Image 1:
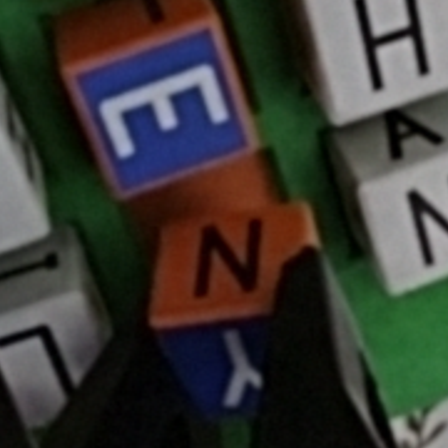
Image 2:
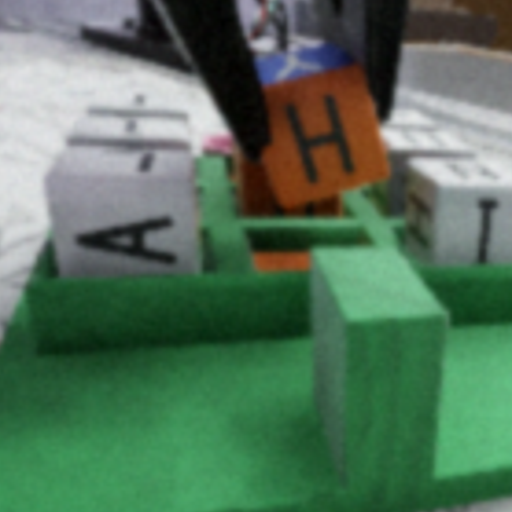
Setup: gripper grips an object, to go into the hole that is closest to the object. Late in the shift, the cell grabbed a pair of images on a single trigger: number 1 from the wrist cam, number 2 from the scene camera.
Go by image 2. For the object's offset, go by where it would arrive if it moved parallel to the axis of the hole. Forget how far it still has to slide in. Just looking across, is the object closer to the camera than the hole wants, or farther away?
farther away
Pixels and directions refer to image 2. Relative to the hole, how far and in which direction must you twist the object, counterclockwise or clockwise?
Twist it 2° counterclockwise.
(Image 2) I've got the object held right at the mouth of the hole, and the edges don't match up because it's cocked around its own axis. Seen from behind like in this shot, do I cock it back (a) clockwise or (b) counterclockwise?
b
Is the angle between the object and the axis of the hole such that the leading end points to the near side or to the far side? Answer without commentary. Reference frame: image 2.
far side
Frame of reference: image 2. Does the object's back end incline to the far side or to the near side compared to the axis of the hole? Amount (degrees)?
8° to the near side
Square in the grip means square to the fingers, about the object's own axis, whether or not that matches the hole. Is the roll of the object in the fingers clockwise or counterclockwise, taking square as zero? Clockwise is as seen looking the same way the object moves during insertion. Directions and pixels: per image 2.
clockwise
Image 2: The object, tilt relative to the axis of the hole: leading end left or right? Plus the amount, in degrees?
16° right
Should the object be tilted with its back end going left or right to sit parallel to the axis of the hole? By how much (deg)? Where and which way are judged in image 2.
16° right
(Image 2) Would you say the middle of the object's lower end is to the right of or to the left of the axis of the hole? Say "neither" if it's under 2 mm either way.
right
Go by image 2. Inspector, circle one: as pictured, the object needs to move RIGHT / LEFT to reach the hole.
Left
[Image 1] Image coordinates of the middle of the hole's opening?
(218, 240)
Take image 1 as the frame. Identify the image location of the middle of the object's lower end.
(251, 261)
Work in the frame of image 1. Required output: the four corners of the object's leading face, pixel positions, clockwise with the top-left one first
(162, 217), (307, 195), (336, 303), (200, 321)
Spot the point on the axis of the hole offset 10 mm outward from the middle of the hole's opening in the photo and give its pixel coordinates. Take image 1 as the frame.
(231, 276)
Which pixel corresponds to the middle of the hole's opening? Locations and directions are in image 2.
(313, 246)
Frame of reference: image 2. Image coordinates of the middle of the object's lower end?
(328, 175)
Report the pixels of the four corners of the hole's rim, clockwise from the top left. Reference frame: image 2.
(242, 227), (362, 226), (390, 266), (254, 270)
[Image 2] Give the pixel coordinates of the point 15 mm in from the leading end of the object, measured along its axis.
(303, 93)
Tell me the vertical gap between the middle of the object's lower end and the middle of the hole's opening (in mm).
12.7
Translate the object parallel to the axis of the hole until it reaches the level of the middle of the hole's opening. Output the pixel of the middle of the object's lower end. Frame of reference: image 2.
(328, 240)
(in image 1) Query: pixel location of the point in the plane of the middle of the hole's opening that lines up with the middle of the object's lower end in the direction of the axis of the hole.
(233, 216)
